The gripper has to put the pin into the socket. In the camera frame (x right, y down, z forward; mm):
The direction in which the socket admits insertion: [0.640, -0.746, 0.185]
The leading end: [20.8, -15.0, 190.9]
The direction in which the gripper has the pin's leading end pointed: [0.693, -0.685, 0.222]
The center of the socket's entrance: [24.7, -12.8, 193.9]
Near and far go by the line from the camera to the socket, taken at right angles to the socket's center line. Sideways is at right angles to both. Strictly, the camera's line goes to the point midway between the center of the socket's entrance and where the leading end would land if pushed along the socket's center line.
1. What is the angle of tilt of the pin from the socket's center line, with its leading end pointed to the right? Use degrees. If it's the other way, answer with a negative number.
4
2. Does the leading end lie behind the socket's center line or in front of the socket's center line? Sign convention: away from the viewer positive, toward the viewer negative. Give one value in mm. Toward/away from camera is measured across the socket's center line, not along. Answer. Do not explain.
-3
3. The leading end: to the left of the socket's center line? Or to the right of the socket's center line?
left
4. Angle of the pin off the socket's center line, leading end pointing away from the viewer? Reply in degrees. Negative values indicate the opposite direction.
2
